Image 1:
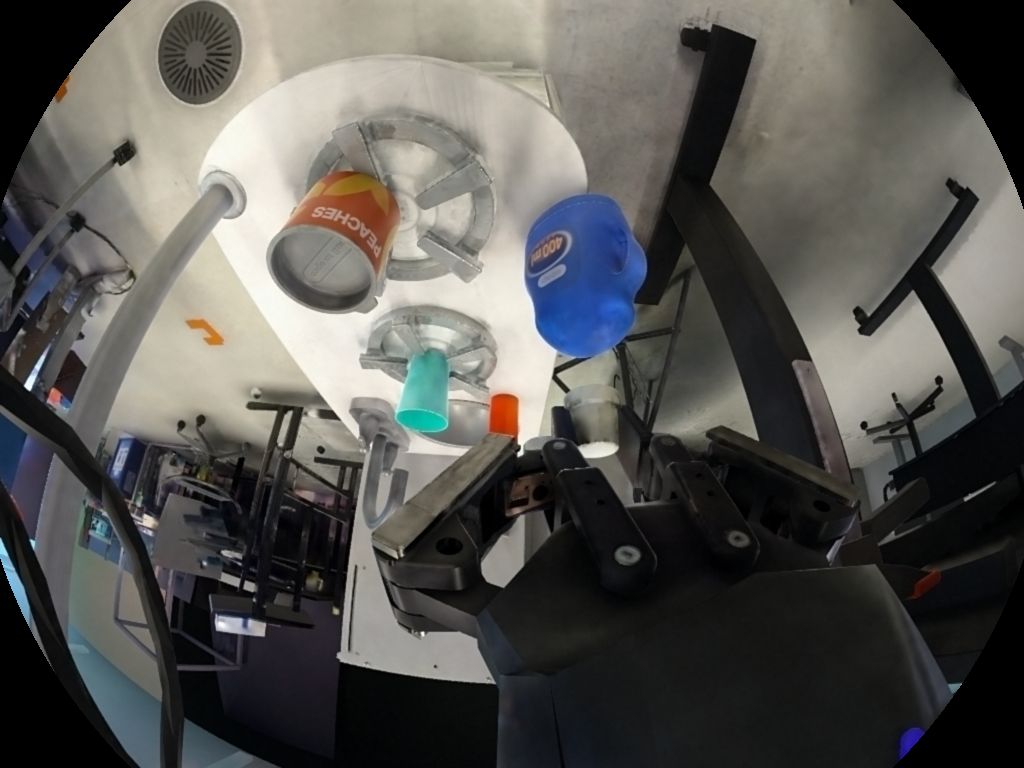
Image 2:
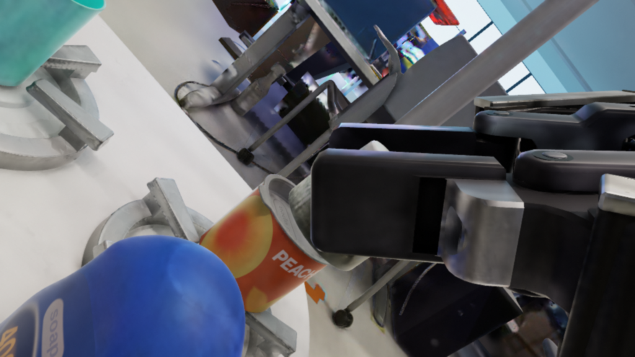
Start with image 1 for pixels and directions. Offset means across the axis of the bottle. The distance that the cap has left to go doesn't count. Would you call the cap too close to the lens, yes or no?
Yes
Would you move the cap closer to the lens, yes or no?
No
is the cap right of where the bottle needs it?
no
